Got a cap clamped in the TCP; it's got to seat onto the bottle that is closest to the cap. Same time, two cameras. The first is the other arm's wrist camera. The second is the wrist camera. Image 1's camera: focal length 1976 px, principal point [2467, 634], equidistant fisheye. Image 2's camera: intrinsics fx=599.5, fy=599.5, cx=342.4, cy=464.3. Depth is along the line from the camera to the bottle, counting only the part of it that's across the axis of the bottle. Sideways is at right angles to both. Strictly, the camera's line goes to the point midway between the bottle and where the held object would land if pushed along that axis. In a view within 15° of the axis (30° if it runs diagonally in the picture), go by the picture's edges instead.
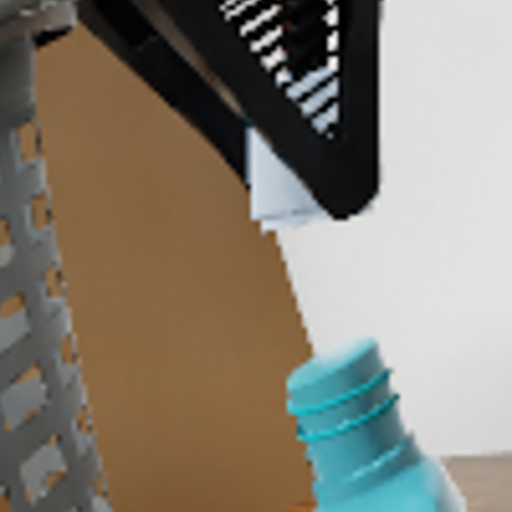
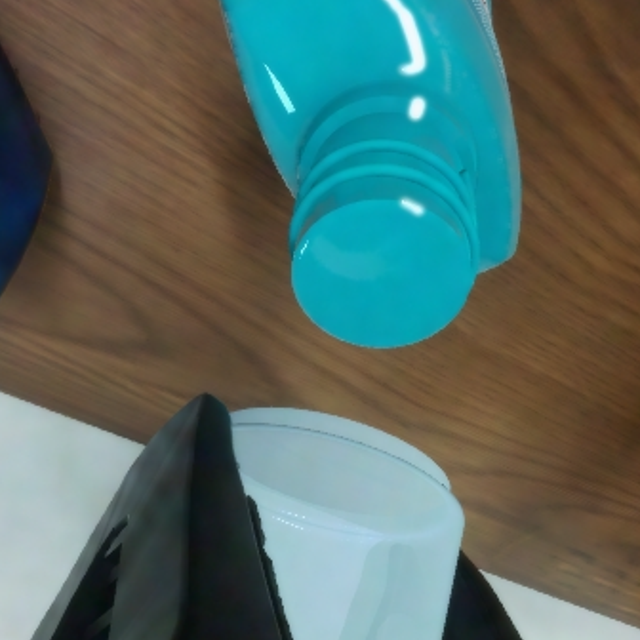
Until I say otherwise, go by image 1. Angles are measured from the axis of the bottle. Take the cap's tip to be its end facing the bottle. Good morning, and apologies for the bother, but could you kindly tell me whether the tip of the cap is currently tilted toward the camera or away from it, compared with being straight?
Toward
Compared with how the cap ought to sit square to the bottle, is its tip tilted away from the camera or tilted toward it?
Toward it
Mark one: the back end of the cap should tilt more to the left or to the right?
left
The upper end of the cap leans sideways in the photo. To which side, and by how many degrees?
Right, 14°
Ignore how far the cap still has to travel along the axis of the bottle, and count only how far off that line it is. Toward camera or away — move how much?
1.5 mm toward the camera.
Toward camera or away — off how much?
1.5 mm away from the camera.
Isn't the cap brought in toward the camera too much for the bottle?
No
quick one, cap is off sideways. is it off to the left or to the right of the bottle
to the right
